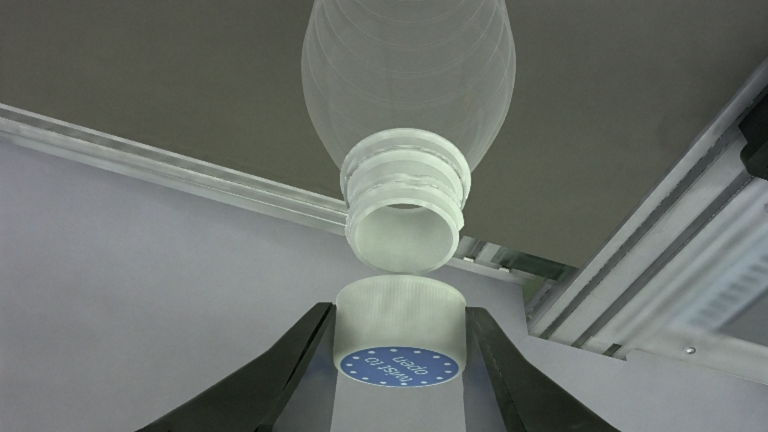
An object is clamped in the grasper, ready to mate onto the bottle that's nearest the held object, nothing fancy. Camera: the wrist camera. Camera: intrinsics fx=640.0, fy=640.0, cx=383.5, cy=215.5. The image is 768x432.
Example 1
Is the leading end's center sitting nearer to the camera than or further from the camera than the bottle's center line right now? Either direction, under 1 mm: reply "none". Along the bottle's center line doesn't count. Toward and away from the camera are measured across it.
further
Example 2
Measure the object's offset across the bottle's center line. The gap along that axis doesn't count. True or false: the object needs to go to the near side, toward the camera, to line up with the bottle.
True
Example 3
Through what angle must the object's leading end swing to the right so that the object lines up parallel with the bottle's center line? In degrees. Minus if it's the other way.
0
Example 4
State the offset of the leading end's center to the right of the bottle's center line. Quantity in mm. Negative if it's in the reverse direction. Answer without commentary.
-0.2
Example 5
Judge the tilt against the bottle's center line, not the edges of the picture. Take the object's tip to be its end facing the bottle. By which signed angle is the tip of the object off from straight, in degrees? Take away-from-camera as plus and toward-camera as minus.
-14°
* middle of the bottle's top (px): (403, 240)
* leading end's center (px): (400, 304)
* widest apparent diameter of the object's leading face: 130 px
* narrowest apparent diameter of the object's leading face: 55 px
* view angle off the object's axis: 65°
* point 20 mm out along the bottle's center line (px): (401, 311)
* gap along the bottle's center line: 6.2 mm
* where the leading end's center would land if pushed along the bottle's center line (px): (401, 283)
